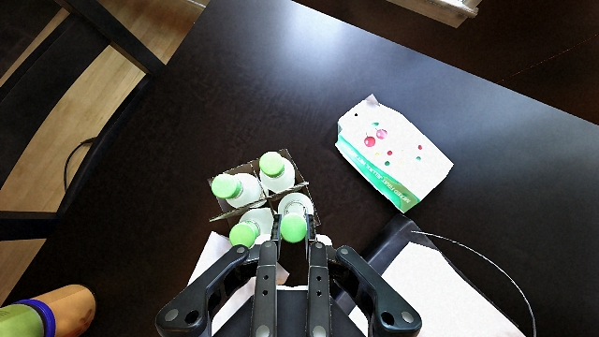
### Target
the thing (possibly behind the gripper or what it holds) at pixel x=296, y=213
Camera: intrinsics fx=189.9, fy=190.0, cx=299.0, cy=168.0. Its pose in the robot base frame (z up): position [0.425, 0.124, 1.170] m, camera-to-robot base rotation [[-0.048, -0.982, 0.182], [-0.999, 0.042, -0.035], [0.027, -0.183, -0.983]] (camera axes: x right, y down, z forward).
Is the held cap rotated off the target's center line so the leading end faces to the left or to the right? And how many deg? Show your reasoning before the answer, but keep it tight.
Leading end at (293, 226)
10 mm back along its center line: (293, 227)
If it were straight, that would be at (293, 227)
The difference has a component of 0.0 px to the right
At about 1.09 px/mm, that's 0.0 / 1.09 = 0.0 mm
Its rear end leans asin(0.0 / 10) = 0° that way
Answer: 0°
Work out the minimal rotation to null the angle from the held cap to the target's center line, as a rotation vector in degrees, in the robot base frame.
[0, -1, 0]
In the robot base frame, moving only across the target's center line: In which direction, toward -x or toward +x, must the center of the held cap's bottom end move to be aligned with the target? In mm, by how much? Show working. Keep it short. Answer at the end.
Move to the right ≈ 3.0 mm, along [-0.05, -1.00, 0.00]
Move toward the bottom of the picture ≈ -12.2 mm, along [-1.00, 0.05, 0.00]
x: 3.0 × -0.05 + -12.2 × -1.0 = 12.0 mm
Answer: +x, 12.0 mm
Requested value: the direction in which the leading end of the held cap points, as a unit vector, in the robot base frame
[-0.01, 0.00, -1.00]
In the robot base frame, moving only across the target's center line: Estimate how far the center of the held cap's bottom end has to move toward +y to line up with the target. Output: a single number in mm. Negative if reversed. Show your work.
Move to the right ≈ 3.0 mm, along [-0.05, -1.00, 0.00]
Move toward the bottom of the picture ≈ -12.2 mm, along [-1.00, 0.05, 0.00]
y: 3.0 × -1.0 + -12.2 × 0.05 = -3.6 mm
Answer: -3.6
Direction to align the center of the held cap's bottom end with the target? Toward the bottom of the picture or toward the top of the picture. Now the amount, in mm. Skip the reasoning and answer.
Up, 12.2 mm
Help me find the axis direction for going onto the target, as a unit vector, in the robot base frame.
[0.00, 0.00, -1.00]
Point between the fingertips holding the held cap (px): (293, 222)
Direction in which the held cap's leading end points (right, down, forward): [-0.03, 0.20, 0.98]
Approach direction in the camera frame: [-0.03, 0.18, 0.98]
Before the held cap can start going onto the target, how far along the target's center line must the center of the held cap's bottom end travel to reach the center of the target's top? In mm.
Can't tell exactly when looking along the axis: about 0 to 17 mm. A look from the side would settle it.
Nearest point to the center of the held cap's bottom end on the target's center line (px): (296, 213)
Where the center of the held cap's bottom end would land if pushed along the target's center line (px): (293, 225)
